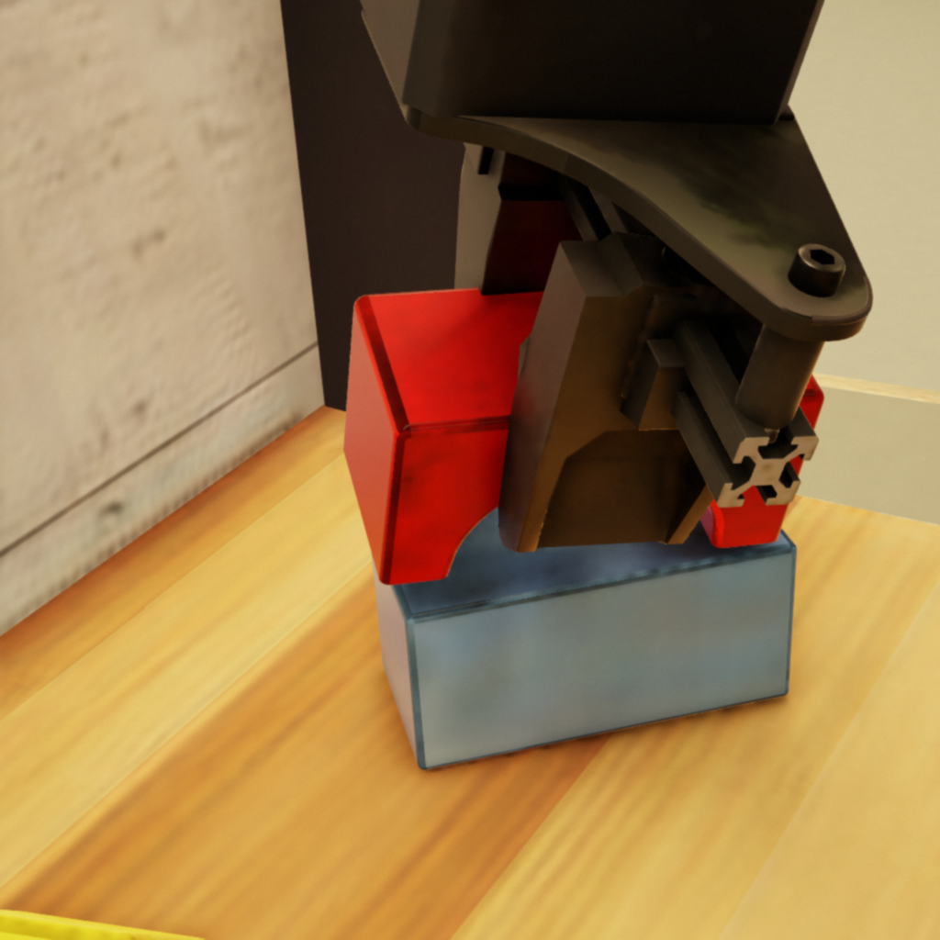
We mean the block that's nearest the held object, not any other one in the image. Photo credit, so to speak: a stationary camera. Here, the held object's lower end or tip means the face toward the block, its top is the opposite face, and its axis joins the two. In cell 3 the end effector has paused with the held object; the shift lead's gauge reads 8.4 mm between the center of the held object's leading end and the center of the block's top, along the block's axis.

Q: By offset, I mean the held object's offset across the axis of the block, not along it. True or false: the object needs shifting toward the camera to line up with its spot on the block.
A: False

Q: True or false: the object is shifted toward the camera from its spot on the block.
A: True

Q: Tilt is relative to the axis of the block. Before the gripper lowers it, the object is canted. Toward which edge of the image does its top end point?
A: Right

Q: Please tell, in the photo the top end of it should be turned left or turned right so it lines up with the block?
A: left

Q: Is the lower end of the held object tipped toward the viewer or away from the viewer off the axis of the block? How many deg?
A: 13° away

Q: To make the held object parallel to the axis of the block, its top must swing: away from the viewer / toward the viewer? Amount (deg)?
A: 13° away

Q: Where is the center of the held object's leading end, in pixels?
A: [558, 494]

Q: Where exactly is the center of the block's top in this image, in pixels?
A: [577, 532]

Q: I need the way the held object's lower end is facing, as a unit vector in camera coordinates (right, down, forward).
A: [-0.11, 0.72, 0.68]

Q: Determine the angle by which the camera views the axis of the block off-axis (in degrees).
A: 58

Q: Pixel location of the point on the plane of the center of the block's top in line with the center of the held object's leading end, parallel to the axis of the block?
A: [560, 541]
